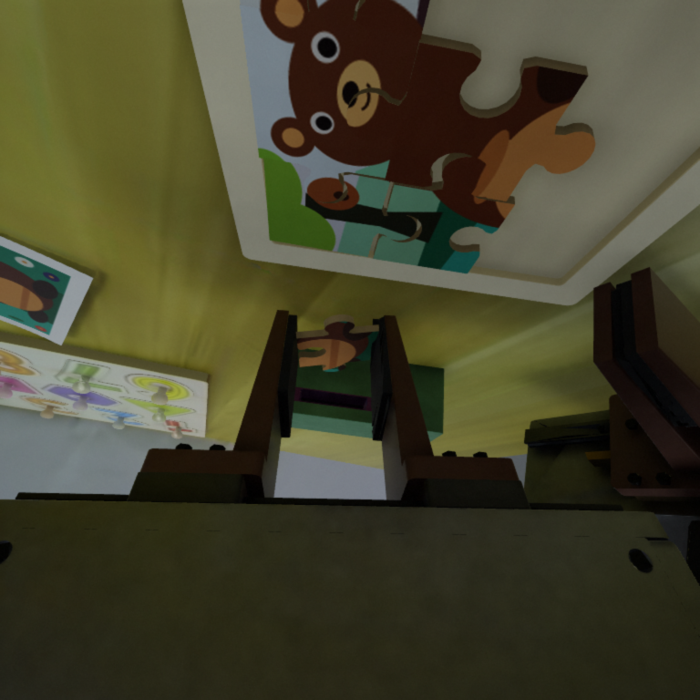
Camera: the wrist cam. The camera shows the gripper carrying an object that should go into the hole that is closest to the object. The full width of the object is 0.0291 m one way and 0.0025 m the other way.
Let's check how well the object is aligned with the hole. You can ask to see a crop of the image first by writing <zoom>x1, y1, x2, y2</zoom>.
<zoom>260, 270, 430, 440</zoom>
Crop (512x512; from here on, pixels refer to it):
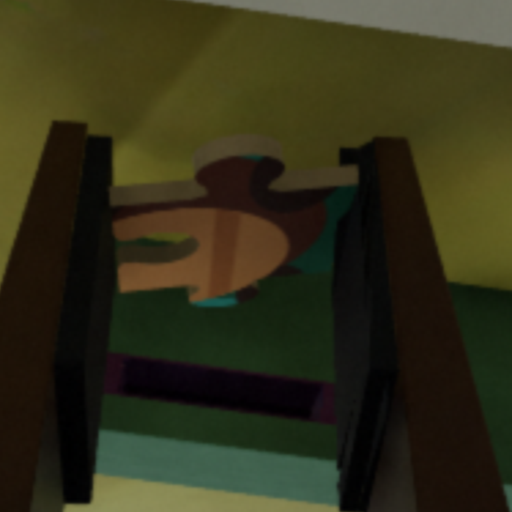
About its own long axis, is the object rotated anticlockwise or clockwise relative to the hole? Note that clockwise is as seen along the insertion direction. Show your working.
Across its leading end, its midline runs from (196, 300) to (246, 295)
Matched to the hole, that would run from (196, 295) to (246, 301)
So it's rolled about 14° anticlockwise
Answer: anticlockwise
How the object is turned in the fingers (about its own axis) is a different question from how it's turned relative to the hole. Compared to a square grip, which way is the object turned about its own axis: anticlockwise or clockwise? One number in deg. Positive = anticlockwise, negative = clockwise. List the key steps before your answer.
Across its leading end, its midline runs from (196, 300) to (246, 295)
Square in the fingers, that would run from (196, 297) to (246, 299)
So it's rolled about 9° anticlockwise
Answer: 9
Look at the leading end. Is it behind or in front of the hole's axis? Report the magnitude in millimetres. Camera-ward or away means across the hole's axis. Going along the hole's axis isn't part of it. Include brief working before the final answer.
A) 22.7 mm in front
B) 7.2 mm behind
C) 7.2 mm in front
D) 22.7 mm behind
Leading end at (221, 298), hole at (221, 388)
Gap along the axis ≈ 20.7 mm
Pushed straight in, it lands at (213, 342)
Its miss has a component of 43.0 px away from the viewer
Scale that way ≈ 5.97 px/mm
Offset = 43.0 / 5.97 = 7.2 mm
Answer: B
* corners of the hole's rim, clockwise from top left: (123, 357), (323, 384), (320, 419), (117, 392)
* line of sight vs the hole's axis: 17°
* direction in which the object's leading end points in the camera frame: [-0.08, 0.38, 0.92]
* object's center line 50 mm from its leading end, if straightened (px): (251, 137)
